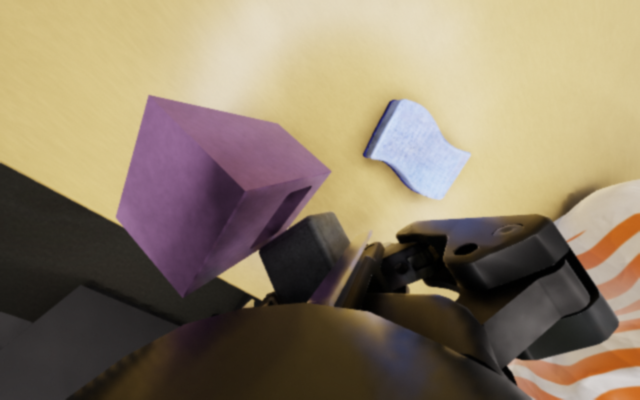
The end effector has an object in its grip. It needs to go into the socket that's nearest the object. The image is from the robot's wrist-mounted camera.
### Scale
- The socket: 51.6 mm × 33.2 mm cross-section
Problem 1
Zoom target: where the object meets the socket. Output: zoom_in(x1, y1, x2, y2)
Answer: zoom_in(200, 130, 370, 300)
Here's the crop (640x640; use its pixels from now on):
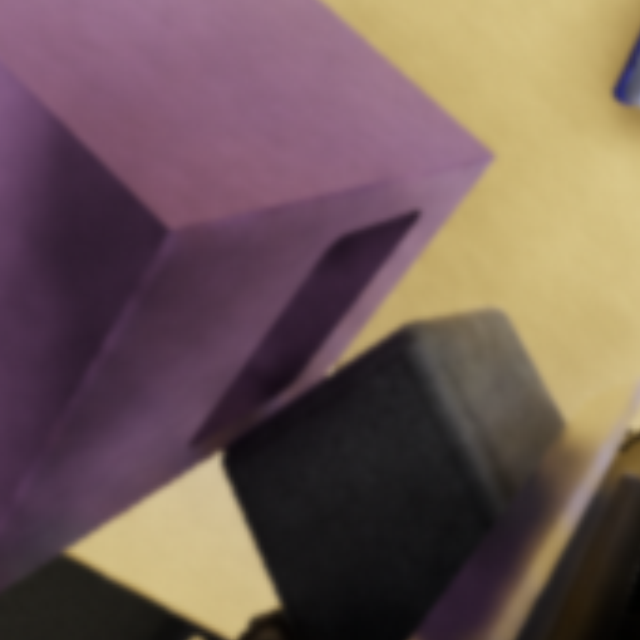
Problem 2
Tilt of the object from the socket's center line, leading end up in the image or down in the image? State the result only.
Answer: Up
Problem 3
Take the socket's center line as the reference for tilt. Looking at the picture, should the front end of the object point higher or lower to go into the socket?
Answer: lower
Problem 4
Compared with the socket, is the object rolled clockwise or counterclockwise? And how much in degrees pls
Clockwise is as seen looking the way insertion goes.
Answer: 0 deg
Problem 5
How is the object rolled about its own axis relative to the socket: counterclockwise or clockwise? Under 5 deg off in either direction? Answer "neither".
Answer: neither
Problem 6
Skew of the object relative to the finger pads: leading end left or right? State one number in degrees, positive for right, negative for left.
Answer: 3
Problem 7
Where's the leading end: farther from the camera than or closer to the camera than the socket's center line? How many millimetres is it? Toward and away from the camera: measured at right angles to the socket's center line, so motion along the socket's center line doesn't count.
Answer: Unclear from this view: somewhere between 9.0 mm closer and 4.0 mm farther. I'd look again from closer, or from another side.
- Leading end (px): [357, 371]
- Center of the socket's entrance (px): [308, 326]
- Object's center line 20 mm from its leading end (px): [408, 476]
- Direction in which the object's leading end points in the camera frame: [-0.46, -0.86, 0.21]
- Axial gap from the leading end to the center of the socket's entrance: 12.1 mm
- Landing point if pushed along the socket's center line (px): [309, 324]
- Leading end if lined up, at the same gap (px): [356, 373]
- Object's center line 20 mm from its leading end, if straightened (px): [439, 452]
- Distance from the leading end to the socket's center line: 0.6 mm
